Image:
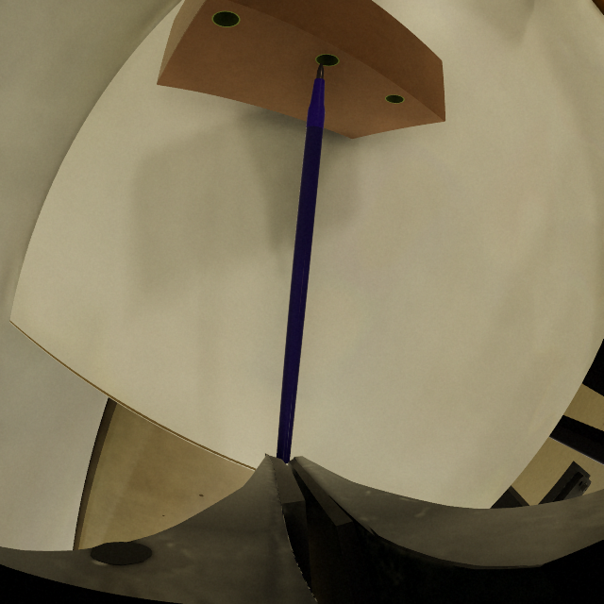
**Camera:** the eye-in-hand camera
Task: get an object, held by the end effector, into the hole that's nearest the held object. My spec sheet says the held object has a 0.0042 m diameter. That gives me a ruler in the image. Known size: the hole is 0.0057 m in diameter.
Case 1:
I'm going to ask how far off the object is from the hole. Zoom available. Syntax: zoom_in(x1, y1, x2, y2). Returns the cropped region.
zoom_in(230, 30, 400, 200)
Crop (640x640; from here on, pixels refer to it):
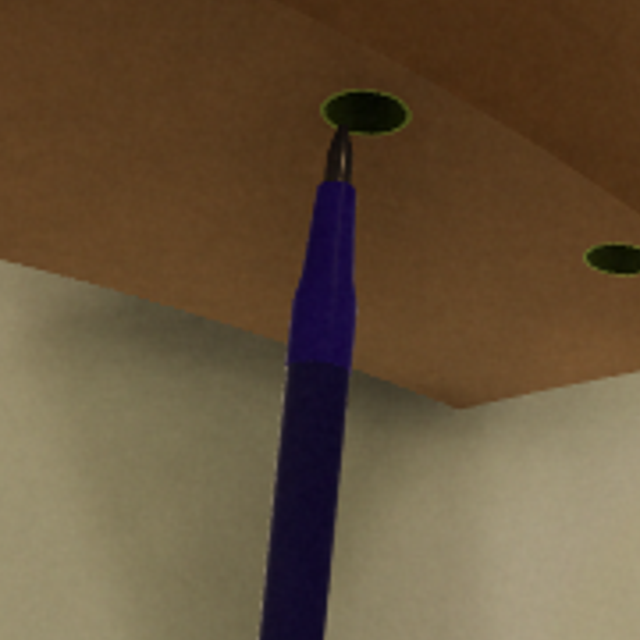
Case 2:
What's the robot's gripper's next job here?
Shift the object 1.5 mm to the right and 2.0 mm further from the camera. Then push it straight in.
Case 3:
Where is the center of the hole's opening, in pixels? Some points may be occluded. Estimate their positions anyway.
x=365, y=113
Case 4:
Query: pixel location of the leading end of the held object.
x=343, y=126
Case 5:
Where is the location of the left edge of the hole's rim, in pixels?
x=324, y=110
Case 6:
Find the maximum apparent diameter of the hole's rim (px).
83
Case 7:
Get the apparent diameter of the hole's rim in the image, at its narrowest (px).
42
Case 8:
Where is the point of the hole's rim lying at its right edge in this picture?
x=407, y=116
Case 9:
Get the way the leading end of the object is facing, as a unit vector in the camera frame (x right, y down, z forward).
[0.10, -0.97, -0.20]
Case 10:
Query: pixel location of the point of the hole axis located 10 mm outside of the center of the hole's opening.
x=358, y=227
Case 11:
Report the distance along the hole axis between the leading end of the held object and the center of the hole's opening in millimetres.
2.7 mm
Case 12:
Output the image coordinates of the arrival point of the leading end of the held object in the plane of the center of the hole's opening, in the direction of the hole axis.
x=345, y=96
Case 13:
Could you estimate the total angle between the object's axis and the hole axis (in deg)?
1
